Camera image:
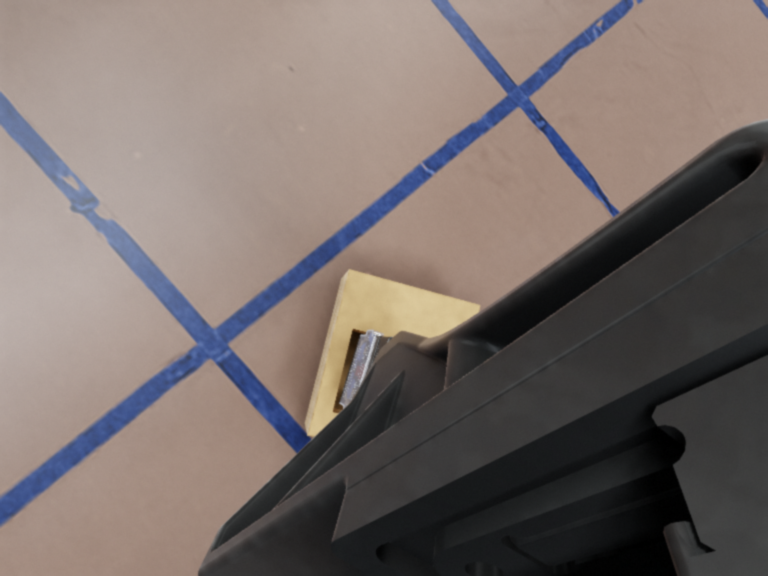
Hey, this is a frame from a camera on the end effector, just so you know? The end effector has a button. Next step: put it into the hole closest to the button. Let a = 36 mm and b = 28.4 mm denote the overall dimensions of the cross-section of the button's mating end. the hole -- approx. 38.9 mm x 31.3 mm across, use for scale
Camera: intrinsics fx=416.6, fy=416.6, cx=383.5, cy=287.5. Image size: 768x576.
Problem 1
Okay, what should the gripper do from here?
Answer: Swing the button's rear end 7° left, pivoting on its leading end. Twist it 4° counterclockwise, as seen from its rear end. Then slide it straight in.
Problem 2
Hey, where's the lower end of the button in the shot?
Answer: [377, 376]
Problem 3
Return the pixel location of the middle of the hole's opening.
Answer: [375, 376]
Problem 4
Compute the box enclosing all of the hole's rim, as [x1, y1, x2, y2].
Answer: [332, 328, 414, 425]
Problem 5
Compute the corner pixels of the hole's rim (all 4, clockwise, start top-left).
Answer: [352, 328], [414, 343], [397, 425], [332, 412]
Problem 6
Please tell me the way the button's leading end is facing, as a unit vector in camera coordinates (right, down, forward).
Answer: [-0.34, 0.10, 0.94]
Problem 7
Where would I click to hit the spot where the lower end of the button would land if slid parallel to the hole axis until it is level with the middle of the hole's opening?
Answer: [375, 375]
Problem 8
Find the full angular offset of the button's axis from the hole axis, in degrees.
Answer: 7
